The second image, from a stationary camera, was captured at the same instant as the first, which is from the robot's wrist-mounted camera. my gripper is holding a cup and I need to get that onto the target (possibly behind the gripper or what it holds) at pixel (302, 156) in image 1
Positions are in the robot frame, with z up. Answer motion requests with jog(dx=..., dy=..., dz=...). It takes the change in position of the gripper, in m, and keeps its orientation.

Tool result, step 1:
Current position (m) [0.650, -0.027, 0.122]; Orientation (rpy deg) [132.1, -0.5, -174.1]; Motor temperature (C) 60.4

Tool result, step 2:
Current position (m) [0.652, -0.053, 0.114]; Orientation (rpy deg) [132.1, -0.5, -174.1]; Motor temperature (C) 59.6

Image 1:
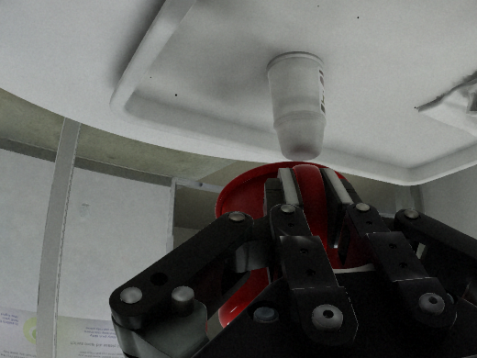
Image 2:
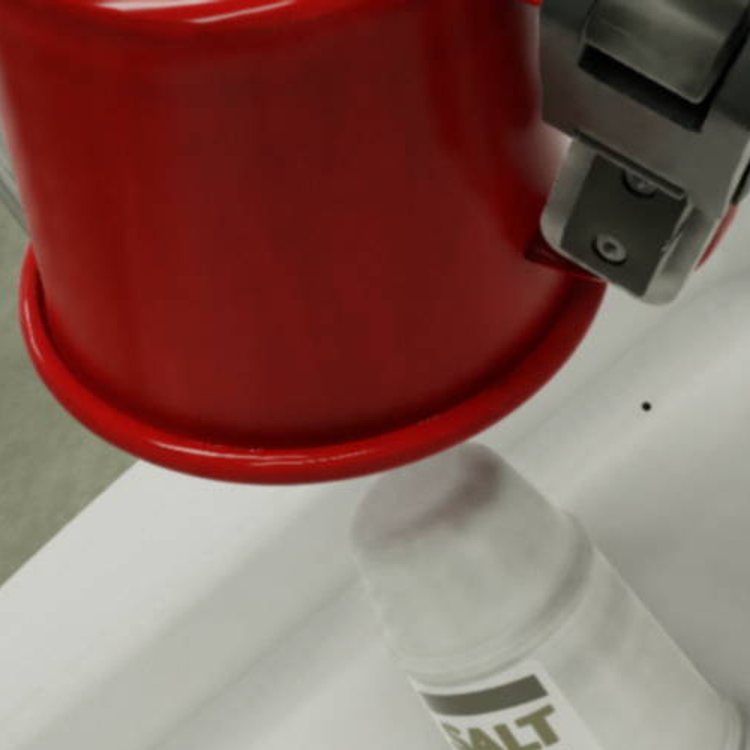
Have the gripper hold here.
jog(dx=0.000, dy=0.000, dz=0.000)
